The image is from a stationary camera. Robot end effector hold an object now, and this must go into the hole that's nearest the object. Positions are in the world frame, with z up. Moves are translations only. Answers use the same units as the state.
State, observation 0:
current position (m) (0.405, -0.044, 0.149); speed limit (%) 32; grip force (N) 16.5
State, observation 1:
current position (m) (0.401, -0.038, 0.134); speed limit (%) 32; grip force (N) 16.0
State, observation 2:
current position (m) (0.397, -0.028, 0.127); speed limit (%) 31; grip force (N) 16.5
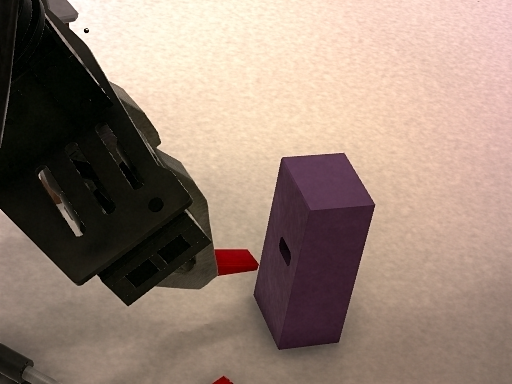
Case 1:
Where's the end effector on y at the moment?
-0.028 m

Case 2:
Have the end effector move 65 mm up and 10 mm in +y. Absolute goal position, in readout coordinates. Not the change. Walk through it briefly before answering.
Now at (0.397, -0.028, 0.127)
Move by (0.000, 0.010, 0.065)
x: 0.397 + 0.000 = 0.397
y: -0.028 + 0.010 = -0.018
z: 0.127 + 0.065 = 0.192
=> (0.397, -0.018, 0.192)
